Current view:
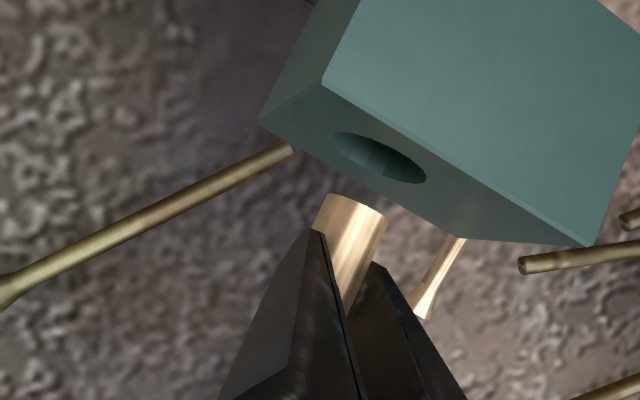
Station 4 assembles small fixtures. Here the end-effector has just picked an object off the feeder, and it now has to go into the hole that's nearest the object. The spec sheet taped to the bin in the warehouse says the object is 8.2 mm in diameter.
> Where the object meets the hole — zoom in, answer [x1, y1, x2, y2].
[270, 60, 480, 270]
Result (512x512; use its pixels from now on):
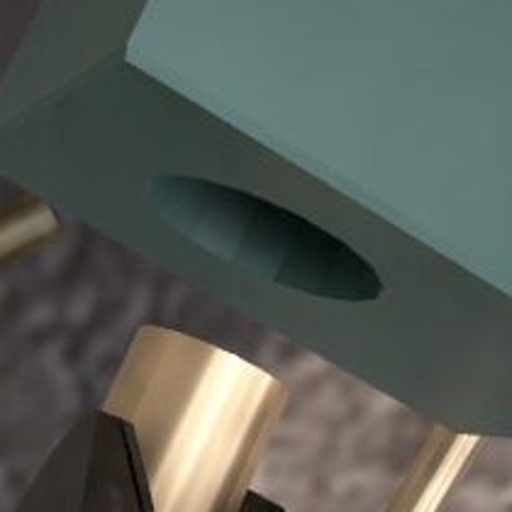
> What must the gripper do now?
Move the object 2 mm away from the viewer. Then push it straight in.
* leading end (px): [214, 361]
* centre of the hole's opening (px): [261, 240]
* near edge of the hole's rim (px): [277, 204]
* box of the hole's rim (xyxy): [144, 174, 384, 302]
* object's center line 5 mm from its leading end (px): [173, 451]
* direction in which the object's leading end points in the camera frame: [0.42, -0.90, 0.15]
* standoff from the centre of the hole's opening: 8 mm
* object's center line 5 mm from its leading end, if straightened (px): [172, 450]
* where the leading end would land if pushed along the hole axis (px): [274, 232]
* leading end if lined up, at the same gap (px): [202, 366]
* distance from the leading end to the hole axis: 3 mm
